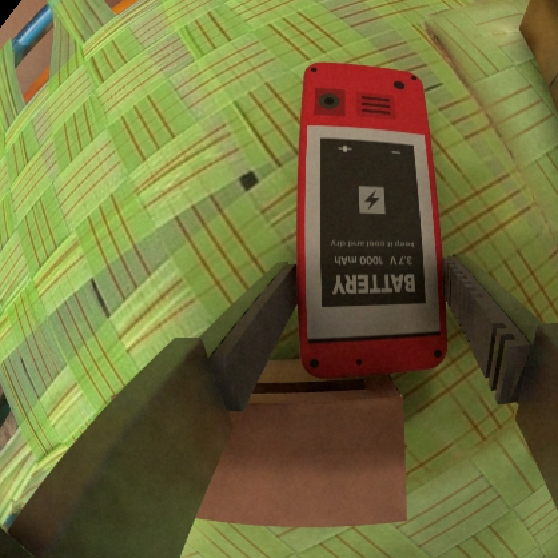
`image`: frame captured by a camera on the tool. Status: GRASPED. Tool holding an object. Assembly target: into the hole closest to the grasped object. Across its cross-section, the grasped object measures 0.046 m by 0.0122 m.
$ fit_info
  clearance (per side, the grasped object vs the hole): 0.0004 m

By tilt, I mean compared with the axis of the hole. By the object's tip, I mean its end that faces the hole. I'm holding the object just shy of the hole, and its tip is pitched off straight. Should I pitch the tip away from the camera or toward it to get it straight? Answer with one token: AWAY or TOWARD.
AWAY

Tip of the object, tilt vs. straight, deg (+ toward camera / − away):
3°

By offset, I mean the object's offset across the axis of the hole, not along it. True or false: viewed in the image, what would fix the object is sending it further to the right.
False
